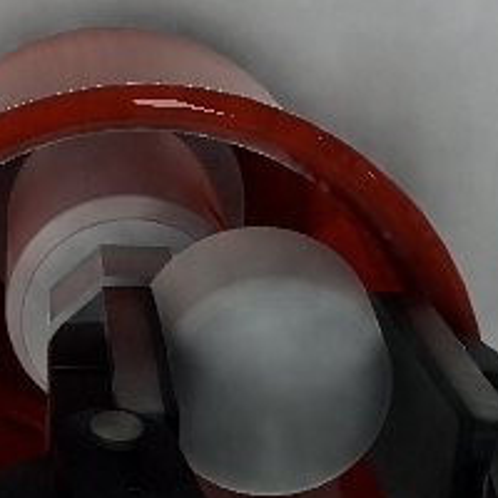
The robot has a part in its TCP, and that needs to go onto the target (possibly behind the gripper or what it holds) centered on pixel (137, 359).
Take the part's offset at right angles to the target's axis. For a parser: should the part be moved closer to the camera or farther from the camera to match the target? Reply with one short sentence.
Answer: It should be moved farther from the camera.
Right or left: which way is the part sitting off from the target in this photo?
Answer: right
